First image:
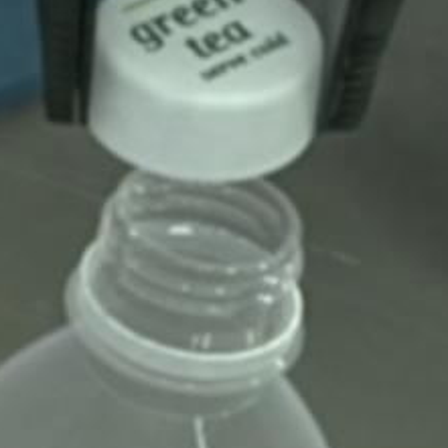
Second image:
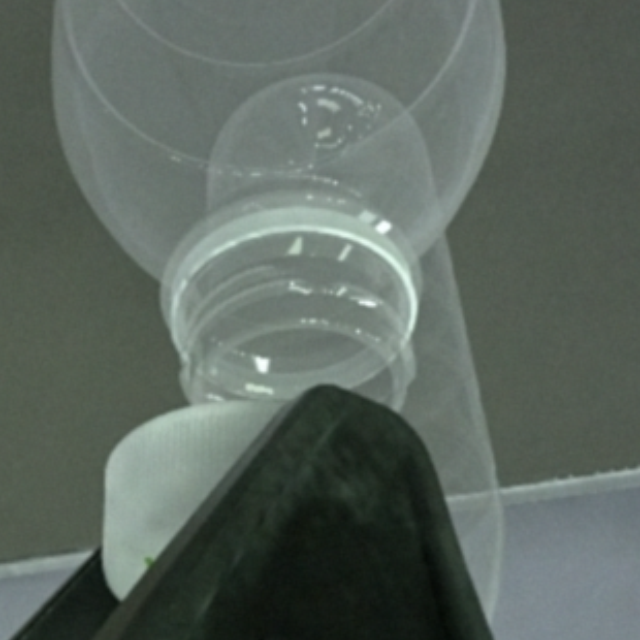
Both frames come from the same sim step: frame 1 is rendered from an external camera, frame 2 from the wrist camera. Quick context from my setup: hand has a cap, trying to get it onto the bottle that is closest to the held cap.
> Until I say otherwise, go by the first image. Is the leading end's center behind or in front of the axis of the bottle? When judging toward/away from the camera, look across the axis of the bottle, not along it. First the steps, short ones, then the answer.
The first image: leading end at (198, 109), bottle at (209, 212)
The second image: leading end at (245, 480), bottle at (297, 396)
Let g be the gap along the axis, d the offset away from the first image's camera, and s the offset to the right in the first image
s ≈ -4.5 mm
In the first image it looks 12.6 mm out along the axis: 0.82 g + 0.57 d = 12.6
In the second image it looks 8.7 mm out along the axis: 0.75 g - 0.52 d - 0.41 s = 8.7
Solving: g = 12.2 mm, d = 4.5 mm
=> behind
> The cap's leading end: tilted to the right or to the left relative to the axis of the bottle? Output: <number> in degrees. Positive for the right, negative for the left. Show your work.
Leading end at (198, 109)
10 mm back along its center line: (206, 46)
If it were straight, that would be at (213, 45)
The difference has a component of 6.4 px to the left
At about 7.84 px/mm, that's 6.4 / 7.84 = 0.8 mm
Its rear end leans asin(0.8 / 10) = 5° that way, so its leading end points to the right
=> 5
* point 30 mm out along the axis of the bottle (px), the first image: (255, 19)
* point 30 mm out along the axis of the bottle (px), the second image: (314, 624)
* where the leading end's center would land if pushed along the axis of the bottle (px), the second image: (242, 396)
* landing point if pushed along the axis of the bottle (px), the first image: (180, 186)
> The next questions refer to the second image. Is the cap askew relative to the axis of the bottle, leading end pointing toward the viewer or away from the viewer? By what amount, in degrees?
toward, 6°
